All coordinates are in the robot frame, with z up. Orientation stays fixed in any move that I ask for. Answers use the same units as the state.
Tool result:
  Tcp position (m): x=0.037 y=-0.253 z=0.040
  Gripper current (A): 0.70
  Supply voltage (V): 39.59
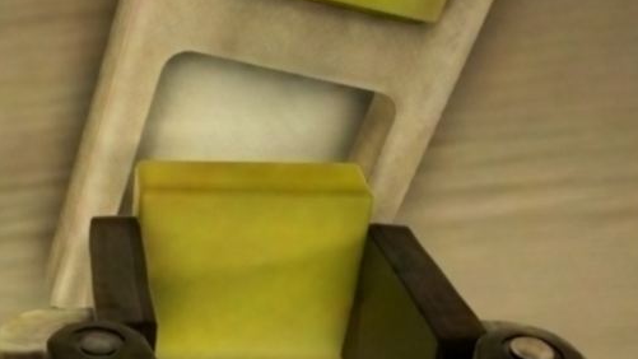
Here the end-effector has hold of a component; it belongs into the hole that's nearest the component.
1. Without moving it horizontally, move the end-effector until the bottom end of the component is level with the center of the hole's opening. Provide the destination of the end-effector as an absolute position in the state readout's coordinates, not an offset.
x=0.037 y=-0.253 z=0.020
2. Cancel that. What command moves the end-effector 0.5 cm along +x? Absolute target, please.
x=0.042 y=-0.253 z=0.040
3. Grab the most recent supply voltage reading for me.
39.59 V
